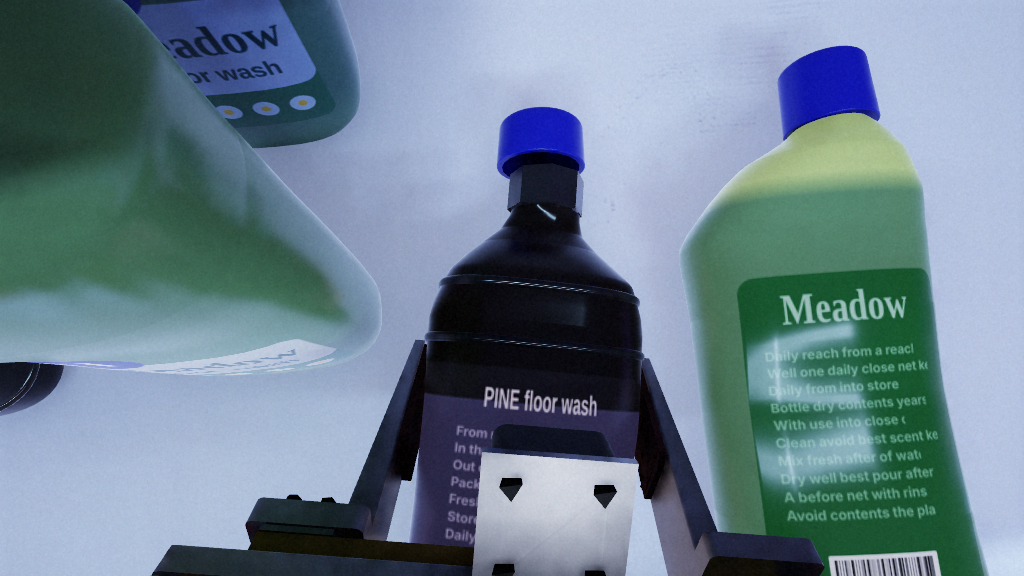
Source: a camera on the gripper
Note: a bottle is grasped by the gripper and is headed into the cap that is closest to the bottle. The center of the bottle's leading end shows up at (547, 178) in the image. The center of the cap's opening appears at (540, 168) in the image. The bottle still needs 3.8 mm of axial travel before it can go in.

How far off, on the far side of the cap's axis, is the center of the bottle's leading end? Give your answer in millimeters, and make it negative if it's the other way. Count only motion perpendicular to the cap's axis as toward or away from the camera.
-0.2
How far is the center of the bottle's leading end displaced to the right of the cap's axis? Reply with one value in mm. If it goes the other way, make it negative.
2.5
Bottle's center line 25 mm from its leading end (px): (541, 243)
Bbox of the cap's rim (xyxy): [502, 152, 579, 182]
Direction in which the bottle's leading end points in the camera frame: [0.09, -0.98, 0.17]
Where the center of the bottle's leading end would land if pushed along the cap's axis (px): (547, 168)
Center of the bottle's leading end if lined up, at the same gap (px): (540, 178)
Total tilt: 4.4°
